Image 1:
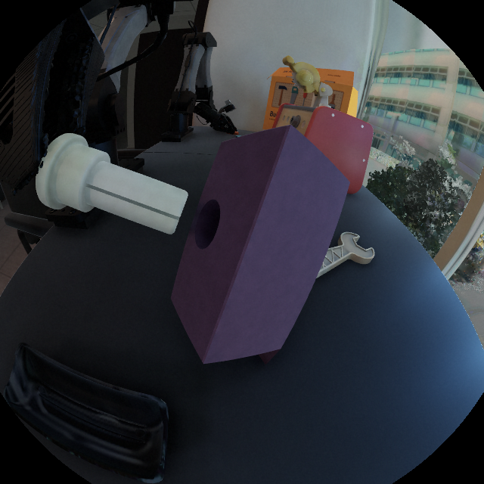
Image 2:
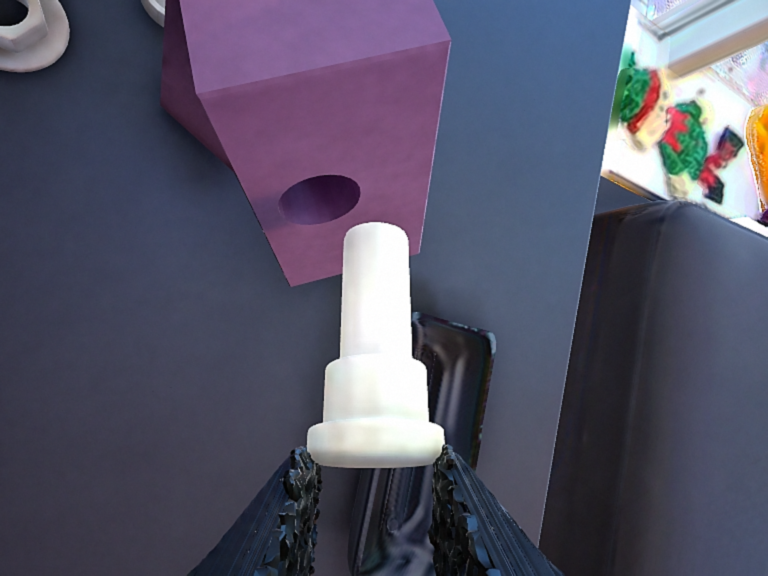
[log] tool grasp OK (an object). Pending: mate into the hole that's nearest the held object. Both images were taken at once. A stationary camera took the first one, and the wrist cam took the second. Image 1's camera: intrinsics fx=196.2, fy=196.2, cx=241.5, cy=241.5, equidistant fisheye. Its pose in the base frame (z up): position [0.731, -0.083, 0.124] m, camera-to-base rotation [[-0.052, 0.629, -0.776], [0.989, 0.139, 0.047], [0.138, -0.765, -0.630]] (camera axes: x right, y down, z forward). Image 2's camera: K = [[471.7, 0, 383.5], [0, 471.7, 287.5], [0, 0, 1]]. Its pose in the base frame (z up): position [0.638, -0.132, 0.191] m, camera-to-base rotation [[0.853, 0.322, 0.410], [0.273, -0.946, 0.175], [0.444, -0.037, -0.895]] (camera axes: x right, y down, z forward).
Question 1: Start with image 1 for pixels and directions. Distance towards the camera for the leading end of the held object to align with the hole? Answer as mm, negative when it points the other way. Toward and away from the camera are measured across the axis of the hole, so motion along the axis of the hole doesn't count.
-11
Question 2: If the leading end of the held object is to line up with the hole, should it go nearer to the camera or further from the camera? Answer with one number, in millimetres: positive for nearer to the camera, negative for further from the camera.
-11
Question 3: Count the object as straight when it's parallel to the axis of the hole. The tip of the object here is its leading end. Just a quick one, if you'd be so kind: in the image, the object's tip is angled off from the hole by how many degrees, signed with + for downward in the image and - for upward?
+5°
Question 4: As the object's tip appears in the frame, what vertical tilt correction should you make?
Tip tilted up
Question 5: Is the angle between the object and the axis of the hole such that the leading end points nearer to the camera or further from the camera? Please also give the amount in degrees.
15 deg nearer
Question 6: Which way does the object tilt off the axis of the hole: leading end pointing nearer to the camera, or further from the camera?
nearer
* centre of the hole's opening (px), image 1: (206, 223)
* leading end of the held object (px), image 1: (180, 213)
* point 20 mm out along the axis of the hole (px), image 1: (159, 210)
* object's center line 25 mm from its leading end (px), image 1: (113, 188)
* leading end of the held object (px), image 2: (375, 237)
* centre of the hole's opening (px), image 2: (320, 201)
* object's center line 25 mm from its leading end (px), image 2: (375, 336)
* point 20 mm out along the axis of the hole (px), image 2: (339, 271)
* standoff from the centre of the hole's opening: 15 mm
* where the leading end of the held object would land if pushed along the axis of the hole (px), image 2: (359, 186)
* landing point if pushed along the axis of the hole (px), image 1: (218, 224)
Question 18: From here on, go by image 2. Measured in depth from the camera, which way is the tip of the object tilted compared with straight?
Away from the camera
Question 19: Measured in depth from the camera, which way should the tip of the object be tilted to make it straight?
Toward the camera
